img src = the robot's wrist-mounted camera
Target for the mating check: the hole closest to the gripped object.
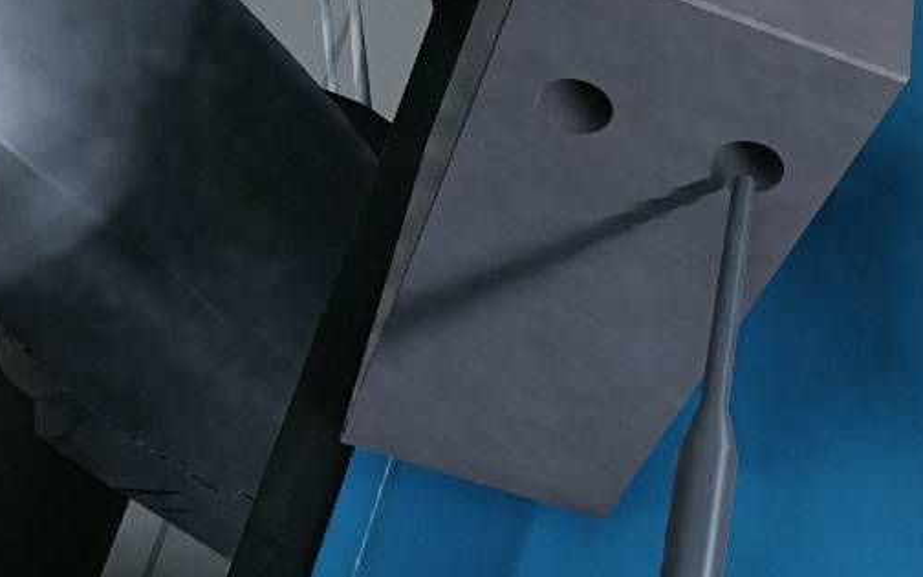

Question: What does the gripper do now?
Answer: Swing the gripped object's back end 4° toward the camera, pivoting on its leading end. Then guide it straight in.
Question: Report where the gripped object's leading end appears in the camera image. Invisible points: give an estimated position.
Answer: [744, 182]
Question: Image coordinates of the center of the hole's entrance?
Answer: [746, 167]
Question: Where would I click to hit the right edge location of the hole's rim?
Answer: [784, 172]
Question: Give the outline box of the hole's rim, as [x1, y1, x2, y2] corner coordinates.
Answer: [709, 140, 784, 193]
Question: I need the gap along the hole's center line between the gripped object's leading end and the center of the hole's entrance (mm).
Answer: 1.9 mm
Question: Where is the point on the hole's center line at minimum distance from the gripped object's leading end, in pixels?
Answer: [745, 180]
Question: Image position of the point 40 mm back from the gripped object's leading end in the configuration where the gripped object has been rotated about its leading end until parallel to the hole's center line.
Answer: [700, 503]
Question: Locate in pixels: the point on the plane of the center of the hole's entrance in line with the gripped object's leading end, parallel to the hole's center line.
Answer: [745, 168]
